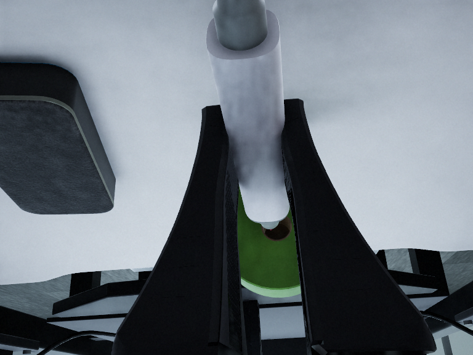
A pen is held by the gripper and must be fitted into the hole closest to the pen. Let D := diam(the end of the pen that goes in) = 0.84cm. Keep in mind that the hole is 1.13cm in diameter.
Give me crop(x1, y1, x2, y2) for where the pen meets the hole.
crop(230, 180, 330, 280)
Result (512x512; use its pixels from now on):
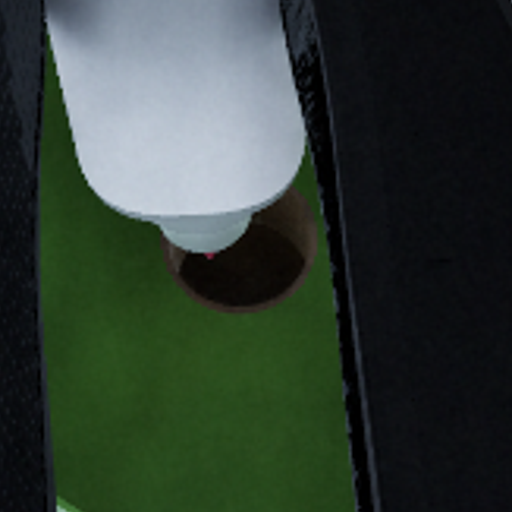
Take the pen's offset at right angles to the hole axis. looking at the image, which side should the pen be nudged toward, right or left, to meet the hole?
right
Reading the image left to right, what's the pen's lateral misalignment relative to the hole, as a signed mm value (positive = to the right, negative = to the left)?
-2 mm
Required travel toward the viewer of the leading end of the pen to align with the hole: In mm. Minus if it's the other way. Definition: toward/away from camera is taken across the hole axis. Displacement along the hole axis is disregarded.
-2
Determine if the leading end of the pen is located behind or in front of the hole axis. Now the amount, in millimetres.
in front, 2 mm
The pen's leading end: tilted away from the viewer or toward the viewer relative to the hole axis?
toward
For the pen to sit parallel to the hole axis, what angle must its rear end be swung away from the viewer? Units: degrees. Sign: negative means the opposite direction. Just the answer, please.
-7
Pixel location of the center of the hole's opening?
(239, 238)
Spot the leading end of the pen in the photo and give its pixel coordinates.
(210, 255)
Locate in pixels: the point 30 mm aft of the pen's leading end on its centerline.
(183, 65)
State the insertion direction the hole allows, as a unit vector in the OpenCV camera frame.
[0.11, 0.42, 0.90]
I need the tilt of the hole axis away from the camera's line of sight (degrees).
19°
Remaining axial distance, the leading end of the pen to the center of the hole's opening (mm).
2 mm
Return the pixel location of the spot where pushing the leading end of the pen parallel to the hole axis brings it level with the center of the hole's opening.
(211, 261)
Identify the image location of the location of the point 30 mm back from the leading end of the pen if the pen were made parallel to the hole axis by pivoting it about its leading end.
(191, 114)
